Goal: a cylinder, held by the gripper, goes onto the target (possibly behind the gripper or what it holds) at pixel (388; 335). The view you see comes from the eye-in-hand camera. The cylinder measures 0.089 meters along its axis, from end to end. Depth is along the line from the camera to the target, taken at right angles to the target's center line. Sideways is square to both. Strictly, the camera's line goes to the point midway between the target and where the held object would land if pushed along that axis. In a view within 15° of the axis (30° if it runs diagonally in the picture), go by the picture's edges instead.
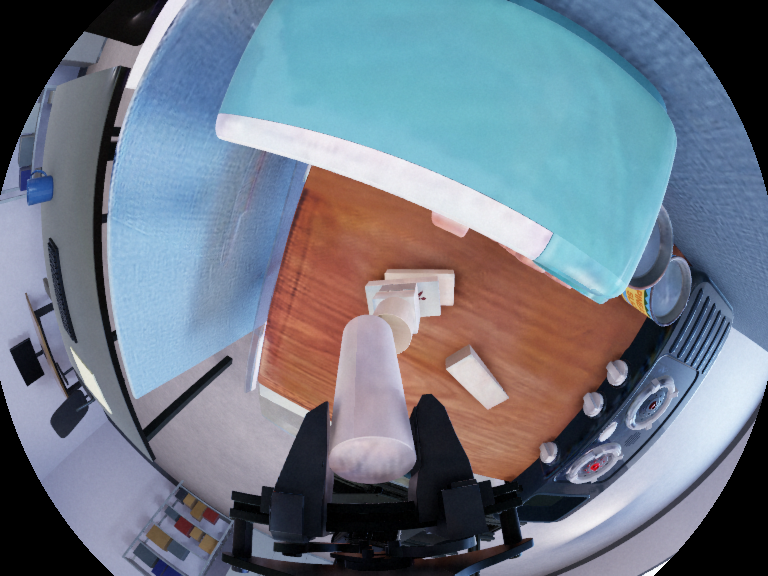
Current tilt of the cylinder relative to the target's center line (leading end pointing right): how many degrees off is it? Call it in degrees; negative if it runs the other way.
-14

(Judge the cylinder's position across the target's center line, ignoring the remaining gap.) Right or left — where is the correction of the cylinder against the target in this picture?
Right

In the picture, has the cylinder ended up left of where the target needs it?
Yes
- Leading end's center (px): [367, 336]
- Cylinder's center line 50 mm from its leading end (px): [369, 391]
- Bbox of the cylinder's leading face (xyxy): [342, 314, 392, 357]
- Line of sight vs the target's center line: 30°
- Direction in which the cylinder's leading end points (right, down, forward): [-0.07, -0.33, 0.94]
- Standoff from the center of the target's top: 9 mm
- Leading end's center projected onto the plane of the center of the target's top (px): [371, 329]
